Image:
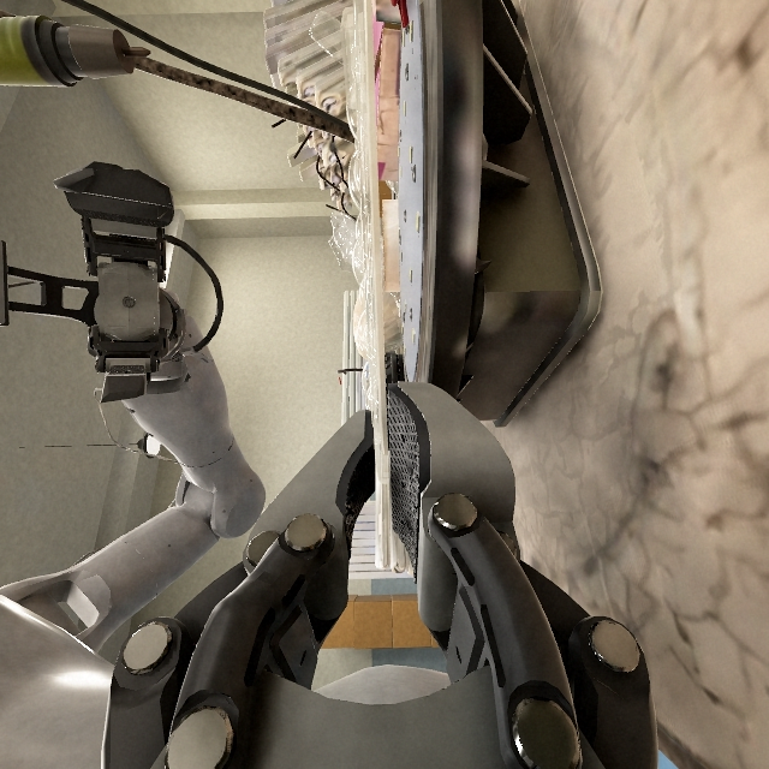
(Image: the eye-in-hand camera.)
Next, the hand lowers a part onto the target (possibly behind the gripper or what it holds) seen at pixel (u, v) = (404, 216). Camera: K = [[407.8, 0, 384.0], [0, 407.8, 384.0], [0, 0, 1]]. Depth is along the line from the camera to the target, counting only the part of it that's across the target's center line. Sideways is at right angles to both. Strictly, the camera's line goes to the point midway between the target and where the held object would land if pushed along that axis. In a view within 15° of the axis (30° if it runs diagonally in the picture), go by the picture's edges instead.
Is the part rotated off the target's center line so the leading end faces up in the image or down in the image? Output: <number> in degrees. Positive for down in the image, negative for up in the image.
-1
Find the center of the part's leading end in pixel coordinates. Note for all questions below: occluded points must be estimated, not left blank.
[381, 253]
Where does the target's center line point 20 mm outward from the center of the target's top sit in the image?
[361, 217]
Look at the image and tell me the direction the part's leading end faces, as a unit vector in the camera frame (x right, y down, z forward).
[1.00, -0.04, 0.00]
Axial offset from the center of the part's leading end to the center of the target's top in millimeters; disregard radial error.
11.4 mm
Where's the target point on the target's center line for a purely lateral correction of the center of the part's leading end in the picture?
[379, 216]
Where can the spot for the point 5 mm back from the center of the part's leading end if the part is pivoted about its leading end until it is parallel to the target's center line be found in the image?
[369, 254]
